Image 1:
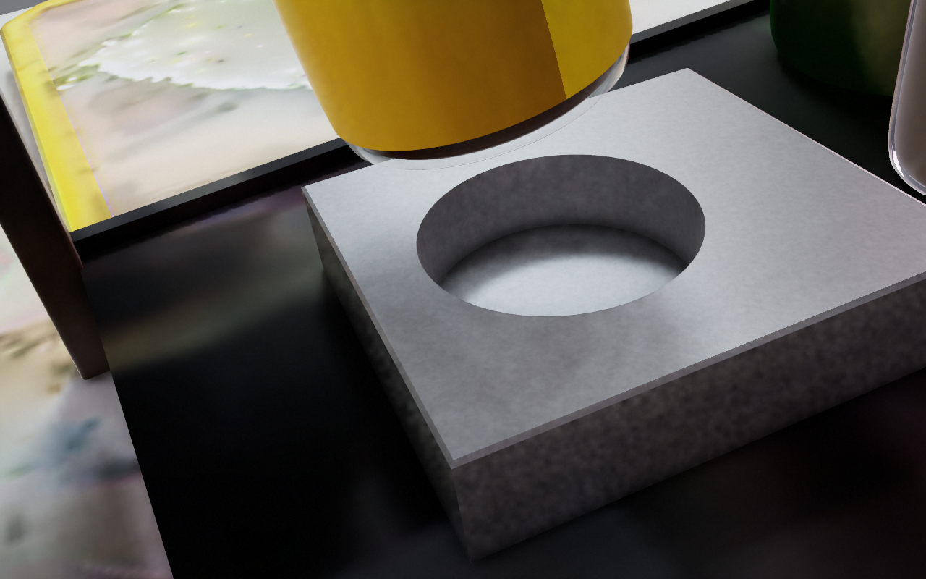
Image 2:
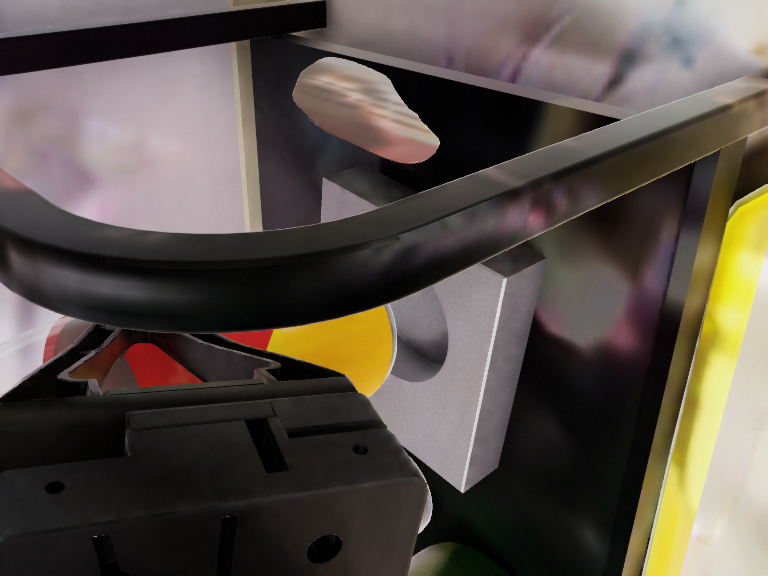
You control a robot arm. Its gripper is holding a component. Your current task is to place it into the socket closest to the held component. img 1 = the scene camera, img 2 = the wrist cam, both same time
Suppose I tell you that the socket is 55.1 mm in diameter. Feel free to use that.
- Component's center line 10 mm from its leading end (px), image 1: (468, 39)
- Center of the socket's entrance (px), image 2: (394, 316)
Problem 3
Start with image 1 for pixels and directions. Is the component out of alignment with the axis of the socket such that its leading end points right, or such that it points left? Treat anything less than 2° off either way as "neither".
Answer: Right
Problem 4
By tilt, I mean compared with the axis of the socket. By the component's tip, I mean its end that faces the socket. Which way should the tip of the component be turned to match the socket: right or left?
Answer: Left
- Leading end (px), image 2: (344, 325)
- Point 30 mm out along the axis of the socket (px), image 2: (336, 345)
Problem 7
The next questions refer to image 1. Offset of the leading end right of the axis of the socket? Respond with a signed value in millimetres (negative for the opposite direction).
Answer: -10.5
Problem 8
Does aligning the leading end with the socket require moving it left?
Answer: No
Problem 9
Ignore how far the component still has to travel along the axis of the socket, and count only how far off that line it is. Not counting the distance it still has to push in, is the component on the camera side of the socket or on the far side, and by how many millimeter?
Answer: On the camera side, 1.2 mm.
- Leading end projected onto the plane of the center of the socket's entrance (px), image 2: (402, 297)
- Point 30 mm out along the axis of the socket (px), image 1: (546, 80)
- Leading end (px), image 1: (485, 93)
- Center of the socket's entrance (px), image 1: (557, 225)
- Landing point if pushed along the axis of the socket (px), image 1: (503, 234)
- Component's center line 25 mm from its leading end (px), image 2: (292, 343)
